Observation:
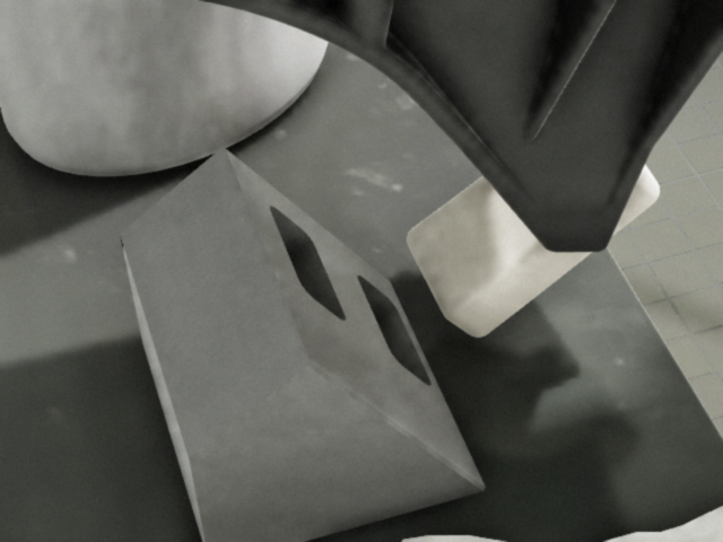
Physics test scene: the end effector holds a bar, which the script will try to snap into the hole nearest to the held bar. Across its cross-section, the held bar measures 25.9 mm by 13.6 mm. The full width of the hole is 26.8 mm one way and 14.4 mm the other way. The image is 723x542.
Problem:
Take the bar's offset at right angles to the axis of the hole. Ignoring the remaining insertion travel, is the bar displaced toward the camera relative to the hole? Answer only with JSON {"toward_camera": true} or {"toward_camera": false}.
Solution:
{"toward_camera": false}
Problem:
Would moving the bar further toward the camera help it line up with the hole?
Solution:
Yes
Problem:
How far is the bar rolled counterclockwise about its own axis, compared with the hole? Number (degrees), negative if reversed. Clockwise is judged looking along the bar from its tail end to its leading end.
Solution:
+5
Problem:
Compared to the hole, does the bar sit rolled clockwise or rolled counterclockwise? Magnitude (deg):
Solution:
Counterclockwise, 5 deg
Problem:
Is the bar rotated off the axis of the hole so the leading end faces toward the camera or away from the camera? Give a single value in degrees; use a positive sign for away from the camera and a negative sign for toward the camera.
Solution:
0
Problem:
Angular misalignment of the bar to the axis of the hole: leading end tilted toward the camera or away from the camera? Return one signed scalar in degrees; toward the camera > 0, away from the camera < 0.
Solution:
0
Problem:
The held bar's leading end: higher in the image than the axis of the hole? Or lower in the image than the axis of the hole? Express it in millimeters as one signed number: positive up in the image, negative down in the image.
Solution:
+1
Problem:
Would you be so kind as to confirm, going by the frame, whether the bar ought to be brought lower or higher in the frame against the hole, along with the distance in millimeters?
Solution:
Lower, 1 mm
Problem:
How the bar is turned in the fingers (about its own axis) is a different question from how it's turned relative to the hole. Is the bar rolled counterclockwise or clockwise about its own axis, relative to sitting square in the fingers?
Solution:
Counterclockwise
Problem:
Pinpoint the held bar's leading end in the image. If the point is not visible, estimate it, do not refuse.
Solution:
(436, 289)
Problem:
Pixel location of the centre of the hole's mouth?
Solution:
(394, 329)
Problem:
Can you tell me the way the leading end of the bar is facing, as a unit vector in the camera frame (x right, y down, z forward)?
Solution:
[-0.76, 0.60, 0.24]
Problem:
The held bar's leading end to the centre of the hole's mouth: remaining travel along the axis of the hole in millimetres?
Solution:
12 mm
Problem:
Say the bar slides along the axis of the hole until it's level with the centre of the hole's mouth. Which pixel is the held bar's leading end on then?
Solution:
(392, 323)
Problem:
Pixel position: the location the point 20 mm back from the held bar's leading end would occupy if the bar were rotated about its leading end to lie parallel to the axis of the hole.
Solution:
(514, 229)
